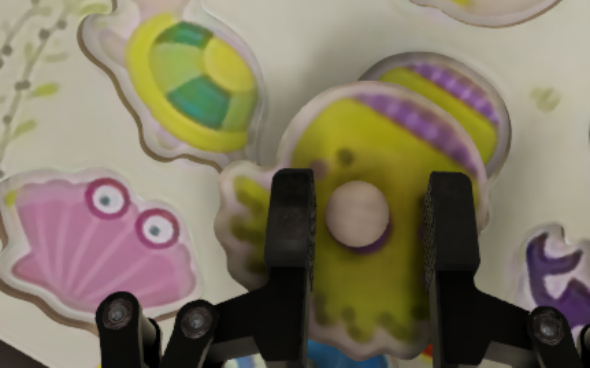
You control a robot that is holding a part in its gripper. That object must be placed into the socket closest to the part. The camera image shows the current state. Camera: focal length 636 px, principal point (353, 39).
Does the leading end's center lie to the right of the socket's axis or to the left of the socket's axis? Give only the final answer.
Left
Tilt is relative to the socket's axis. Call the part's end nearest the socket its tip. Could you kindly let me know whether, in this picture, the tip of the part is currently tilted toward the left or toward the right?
The tip is tilted toward the left.
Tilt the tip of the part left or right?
Right
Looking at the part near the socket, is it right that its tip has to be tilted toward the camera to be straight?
Yes
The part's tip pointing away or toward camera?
away
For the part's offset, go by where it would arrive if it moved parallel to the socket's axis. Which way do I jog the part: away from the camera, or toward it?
away
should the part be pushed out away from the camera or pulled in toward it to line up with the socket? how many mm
pushed out away from the camera, 3.9 mm
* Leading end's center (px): (355, 220)
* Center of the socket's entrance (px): (407, 157)
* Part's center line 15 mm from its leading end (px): (356, 231)
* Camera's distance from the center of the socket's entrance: 18.2 cm
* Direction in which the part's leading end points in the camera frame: [0.00, 0.13, 0.99]
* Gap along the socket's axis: 40.2 mm
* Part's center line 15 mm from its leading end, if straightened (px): (354, 258)
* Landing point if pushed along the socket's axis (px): (357, 148)
